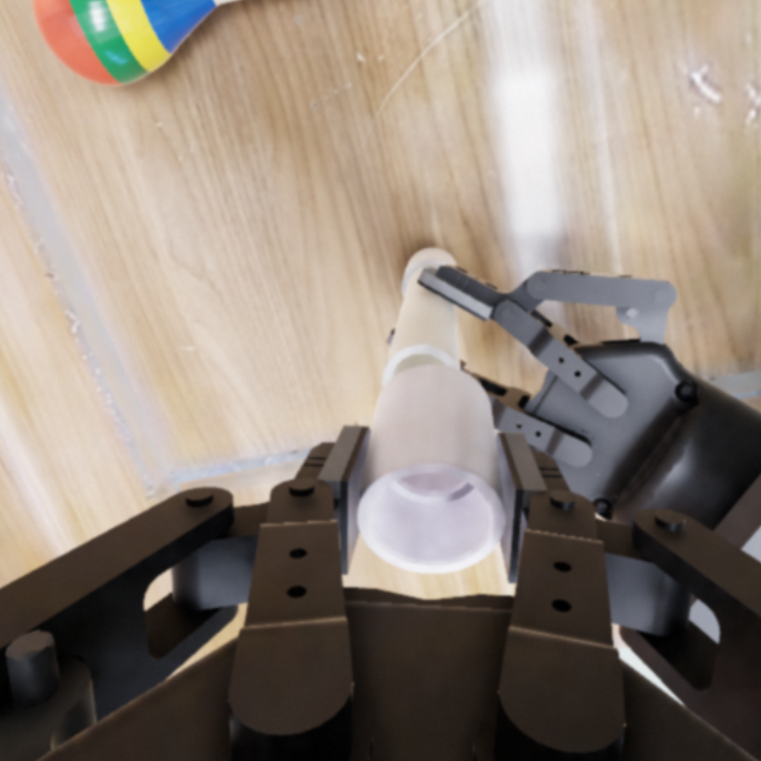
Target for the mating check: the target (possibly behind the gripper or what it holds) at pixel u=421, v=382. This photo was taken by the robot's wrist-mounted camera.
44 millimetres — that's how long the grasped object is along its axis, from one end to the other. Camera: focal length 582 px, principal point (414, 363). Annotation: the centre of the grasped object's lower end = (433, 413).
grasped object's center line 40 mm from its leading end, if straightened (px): (429, 488)
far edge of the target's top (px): (419, 418)
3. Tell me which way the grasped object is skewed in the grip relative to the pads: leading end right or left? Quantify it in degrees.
left, 1°
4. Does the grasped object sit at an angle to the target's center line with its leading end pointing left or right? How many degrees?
left, 1°
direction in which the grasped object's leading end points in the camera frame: [0.04, -0.49, 0.87]
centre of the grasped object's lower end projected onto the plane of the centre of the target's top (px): (434, 378)
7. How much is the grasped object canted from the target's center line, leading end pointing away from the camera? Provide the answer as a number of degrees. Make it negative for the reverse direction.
-9
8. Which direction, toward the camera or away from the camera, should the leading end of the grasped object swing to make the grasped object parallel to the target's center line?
away
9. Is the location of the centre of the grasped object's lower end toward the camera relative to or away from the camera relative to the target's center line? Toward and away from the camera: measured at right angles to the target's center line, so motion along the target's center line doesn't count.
toward
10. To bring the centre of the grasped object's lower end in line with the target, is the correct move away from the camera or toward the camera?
away
